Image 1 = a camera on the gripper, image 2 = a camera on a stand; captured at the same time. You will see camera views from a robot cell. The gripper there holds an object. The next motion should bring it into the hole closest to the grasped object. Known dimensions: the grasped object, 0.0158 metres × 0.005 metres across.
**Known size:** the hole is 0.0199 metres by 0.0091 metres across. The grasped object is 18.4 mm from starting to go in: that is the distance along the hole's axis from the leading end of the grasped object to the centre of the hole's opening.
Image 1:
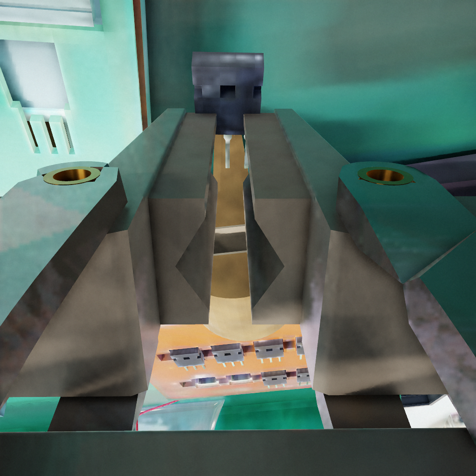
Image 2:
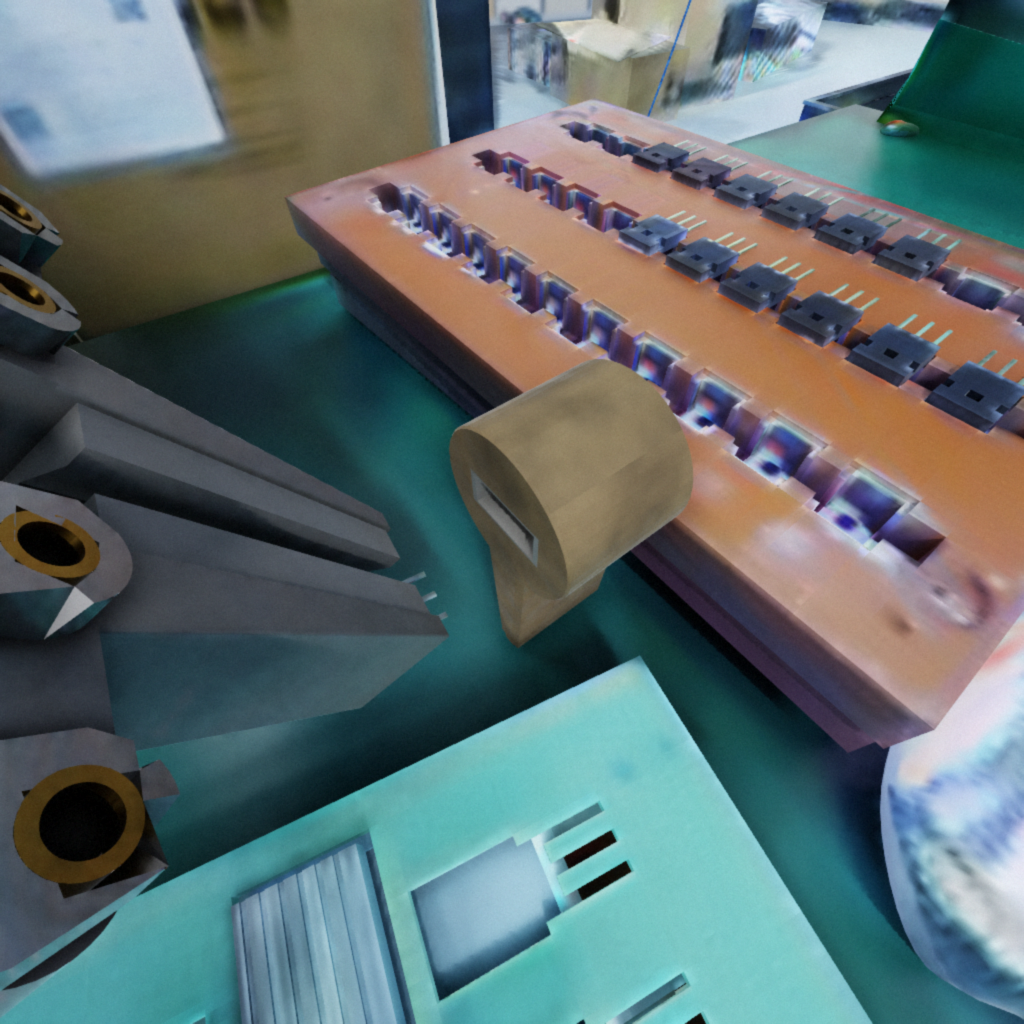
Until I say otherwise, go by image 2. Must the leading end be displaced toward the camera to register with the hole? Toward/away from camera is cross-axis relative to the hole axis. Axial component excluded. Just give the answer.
yes
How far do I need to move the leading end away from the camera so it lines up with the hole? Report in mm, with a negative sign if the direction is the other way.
-12
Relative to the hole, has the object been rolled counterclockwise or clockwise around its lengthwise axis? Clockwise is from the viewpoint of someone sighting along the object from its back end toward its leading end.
clockwise
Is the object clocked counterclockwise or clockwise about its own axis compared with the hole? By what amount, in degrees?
4 deg clockwise
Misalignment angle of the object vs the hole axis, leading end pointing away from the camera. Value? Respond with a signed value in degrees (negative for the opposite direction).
-1
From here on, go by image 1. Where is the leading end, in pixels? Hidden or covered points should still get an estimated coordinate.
(227, 167)
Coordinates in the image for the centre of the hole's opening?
(235, 239)
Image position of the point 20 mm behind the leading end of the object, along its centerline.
(227, 116)
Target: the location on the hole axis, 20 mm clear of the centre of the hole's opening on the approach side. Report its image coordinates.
(227, 199)
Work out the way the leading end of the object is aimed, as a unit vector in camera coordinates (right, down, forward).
[-0.02, 0.51, 0.86]
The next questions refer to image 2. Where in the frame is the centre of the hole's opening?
(503, 517)
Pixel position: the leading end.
(435, 593)
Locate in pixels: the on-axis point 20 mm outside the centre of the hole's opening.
(420, 568)
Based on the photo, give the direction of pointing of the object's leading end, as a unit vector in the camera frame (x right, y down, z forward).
[0.86, -0.38, 0.34]
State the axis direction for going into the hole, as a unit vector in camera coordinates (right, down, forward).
[0.80, -0.49, 0.35]
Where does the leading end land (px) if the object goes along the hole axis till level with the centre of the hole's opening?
(503, 549)
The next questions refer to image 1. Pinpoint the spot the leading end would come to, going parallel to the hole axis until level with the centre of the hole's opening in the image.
(234, 205)
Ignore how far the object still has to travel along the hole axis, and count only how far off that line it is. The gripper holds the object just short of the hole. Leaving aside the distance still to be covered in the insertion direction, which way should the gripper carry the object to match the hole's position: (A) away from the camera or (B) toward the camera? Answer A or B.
B
